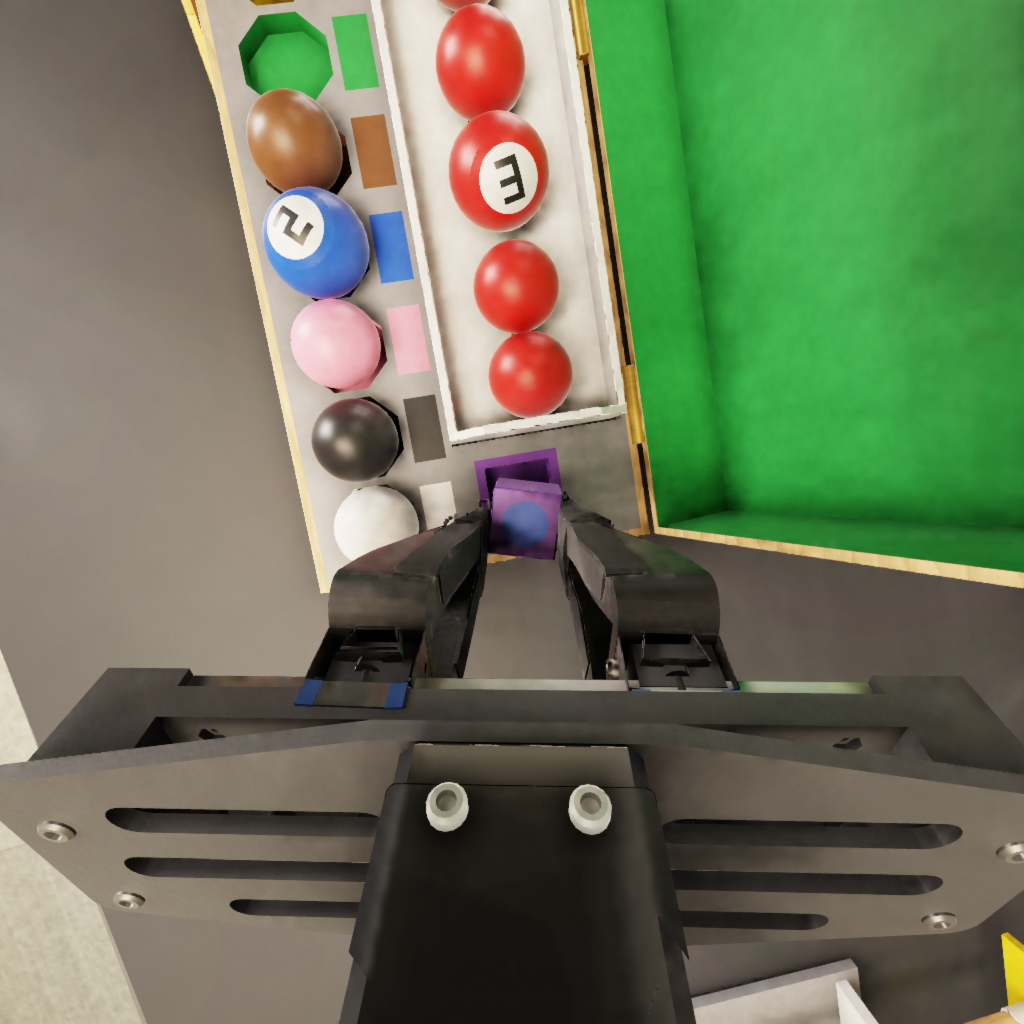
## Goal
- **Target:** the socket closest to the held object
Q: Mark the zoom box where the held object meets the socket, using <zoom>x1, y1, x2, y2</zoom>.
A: <zoom>440, 410, 600, 570</zoom>
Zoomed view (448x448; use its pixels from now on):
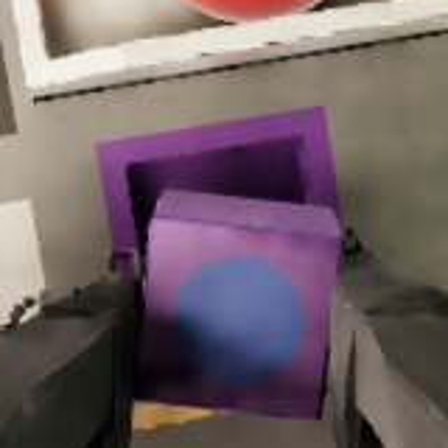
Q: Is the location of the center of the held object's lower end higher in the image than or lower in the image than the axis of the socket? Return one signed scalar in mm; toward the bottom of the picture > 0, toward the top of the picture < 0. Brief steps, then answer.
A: Leading end at (238, 282), socket at (228, 239)
Gap along the axis ≈ 13.7 mm
Pushed straight in, it lands at (228, 273)
Its miss has a component of 34.0 px toward the bottom of the picture
Scale that way ≈ 7.22 px/mm
Offset = 34.0 / 7.22 = 4.7 mm
=> 4.7
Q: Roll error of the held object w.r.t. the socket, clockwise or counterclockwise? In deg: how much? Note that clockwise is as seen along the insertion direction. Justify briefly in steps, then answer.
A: Across its leading end, its midline runs from (153, 272) to (323, 291)
Matched to the socket, that would run from (154, 293) to (323, 270)
So it's rolled about 15° clockwise
=> 15° clockwise
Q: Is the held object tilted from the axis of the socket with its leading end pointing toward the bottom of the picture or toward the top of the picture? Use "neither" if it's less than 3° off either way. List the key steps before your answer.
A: Leading end at (238, 282)
20 mm back along its center line: (237, 316)
If it were straight, that would be at (257, 296)
The difference has a component of 19.8 px toward the bottom of the picture
At about 8.68 px/mm, that's 19.8 / 8.68 = 2.3 mm
Its back end leans asin(2.3 / 20) = 7° that way, so its leading end points toward the top of the picture
=> Up
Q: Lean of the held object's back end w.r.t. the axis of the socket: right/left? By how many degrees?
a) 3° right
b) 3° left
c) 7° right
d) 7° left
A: d
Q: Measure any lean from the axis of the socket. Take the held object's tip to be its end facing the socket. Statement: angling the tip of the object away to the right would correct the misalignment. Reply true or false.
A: false
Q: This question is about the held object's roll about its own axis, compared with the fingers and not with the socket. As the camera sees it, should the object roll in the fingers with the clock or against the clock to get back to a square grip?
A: against the clock
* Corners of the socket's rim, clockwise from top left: (123, 163), (306, 136), (331, 313), (151, 342)
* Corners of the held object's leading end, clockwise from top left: (162, 187), (334, 207), (312, 373), (145, 354)
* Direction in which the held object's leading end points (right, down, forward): [0.03, -0.20, 0.98]
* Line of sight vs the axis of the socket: 7°
